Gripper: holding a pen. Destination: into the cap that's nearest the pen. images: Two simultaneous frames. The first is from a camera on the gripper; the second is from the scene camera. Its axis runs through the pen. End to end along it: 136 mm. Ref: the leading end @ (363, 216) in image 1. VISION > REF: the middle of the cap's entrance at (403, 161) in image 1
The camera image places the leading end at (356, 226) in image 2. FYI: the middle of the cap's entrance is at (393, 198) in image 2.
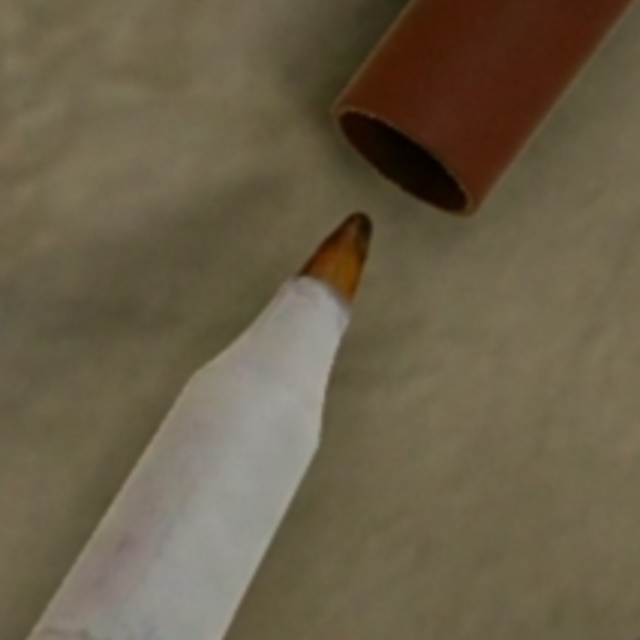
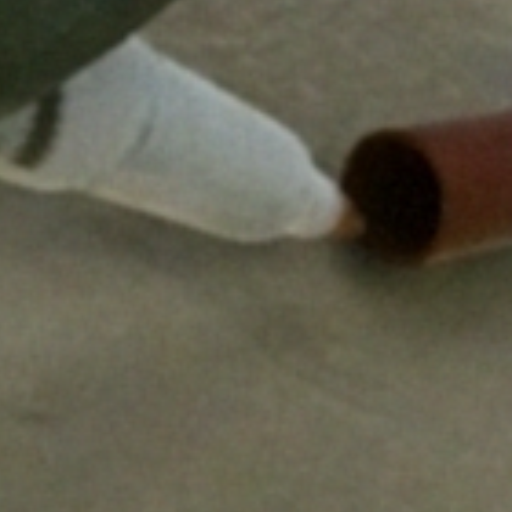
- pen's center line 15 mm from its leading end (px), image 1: (259, 402)
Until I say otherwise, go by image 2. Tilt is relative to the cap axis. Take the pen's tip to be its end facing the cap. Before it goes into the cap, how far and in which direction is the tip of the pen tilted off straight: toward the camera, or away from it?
20° away from the camera
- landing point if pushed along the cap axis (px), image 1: (399, 169)
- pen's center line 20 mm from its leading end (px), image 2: (223, 167)
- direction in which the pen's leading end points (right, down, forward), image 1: [0.36, -0.62, 0.70]
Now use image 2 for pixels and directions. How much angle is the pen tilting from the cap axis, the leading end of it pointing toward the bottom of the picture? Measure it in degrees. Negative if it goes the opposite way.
16
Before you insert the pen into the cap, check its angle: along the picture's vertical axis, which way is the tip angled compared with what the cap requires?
Down
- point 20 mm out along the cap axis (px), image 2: (199, 238)
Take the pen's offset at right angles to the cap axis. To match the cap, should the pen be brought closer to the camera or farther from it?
Closer
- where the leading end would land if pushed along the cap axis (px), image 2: (387, 219)
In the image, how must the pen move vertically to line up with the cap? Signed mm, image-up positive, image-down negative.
+1 mm
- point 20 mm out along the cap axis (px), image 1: (200, 432)
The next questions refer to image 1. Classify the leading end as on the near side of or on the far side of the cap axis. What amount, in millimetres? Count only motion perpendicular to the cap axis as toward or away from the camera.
far side, 2 mm
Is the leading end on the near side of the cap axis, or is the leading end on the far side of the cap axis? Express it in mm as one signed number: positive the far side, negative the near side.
2
